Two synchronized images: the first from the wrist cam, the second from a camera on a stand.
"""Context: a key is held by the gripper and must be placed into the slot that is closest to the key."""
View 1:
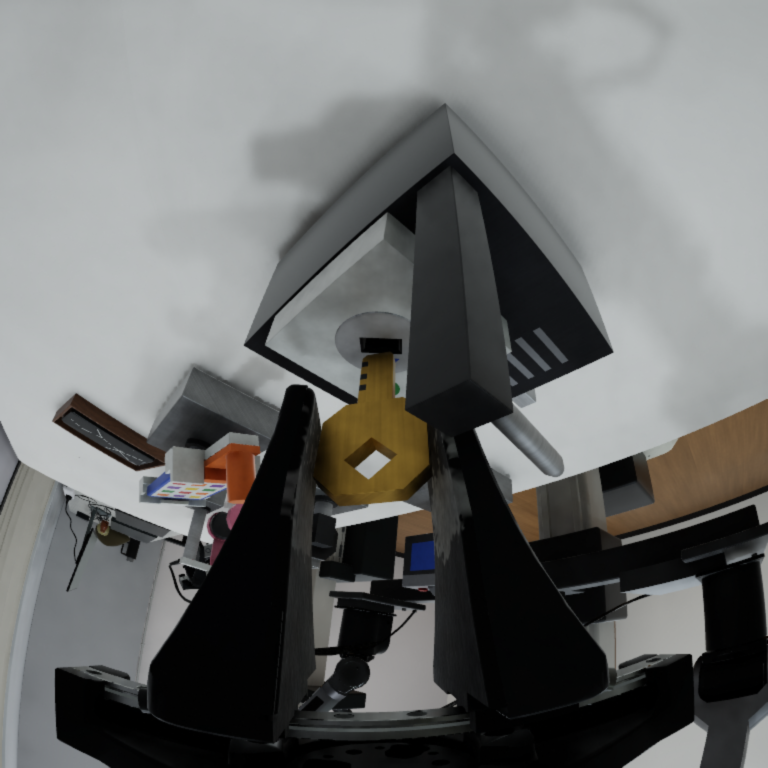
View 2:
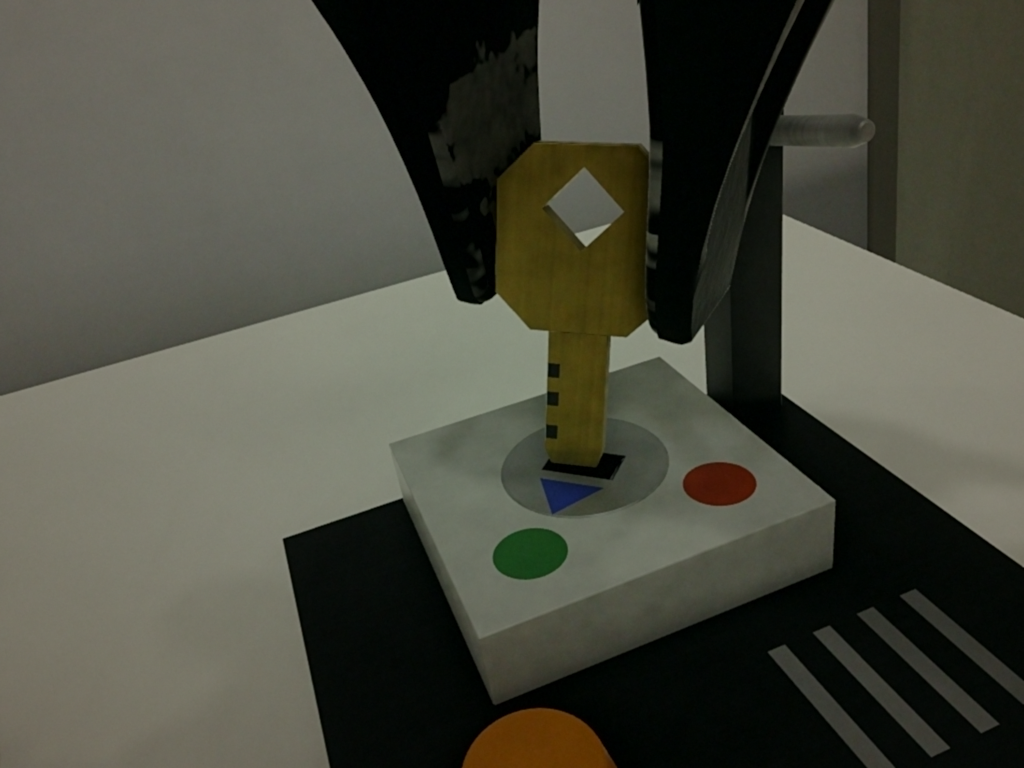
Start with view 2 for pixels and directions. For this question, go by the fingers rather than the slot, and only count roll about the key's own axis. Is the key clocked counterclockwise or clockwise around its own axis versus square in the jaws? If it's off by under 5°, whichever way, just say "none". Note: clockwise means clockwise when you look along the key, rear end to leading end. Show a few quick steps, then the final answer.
Across its leading end, its midline runs from (549, 460) to (599, 466)
Square in the fingers, that would run from (551, 457) to (598, 468)
So it's rolled about 15° counterclockwise
So: counterclockwise

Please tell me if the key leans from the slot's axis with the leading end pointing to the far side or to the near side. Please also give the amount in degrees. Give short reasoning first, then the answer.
If it were straight, the key would be seen about 54° from end-on
It's seen about 66° from end-on
Its rear end leans 66 - 54 = 12° to the far side, so its leading end points to the near side
So: 12° to the near side

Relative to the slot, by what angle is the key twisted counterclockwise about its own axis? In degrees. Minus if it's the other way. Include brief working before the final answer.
Across its leading end, its midline runs from (549, 460) to (599, 466)
Matched to the slot, that would run from (550, 458) to (598, 468)
So it's rolled about 11° counterclockwise
So: 11

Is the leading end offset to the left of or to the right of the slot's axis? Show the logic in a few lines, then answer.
Leading end at (574, 463), slot at (583, 462)
Gap along the axis ≈ 1.8 mm
Pushed straight in, it lands at (575, 471)
Its miss has a component of 9.3 px left
Scale that way ≈ 5.67 px/mm
Offset = 9.3 / 5.67 = 1.6 mm
So: left

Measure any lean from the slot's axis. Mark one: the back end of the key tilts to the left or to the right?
right

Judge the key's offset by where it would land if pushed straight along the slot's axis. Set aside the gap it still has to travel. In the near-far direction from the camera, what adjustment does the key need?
Move it farther from the camera.
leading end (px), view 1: (379, 355)
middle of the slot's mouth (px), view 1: (381, 345)
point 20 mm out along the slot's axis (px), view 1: (374, 398)
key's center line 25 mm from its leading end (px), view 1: (375, 409)
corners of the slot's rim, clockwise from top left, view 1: (361, 338), (399, 340), (399, 352), (363, 351)
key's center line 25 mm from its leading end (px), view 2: (580, 324)
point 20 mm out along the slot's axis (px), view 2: (570, 365)
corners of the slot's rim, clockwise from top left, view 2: (558, 448), (621, 457), (610, 477), (546, 468)
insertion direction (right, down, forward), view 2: [0.15, 0.86, 0.50]
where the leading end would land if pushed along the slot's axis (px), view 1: (379, 351)
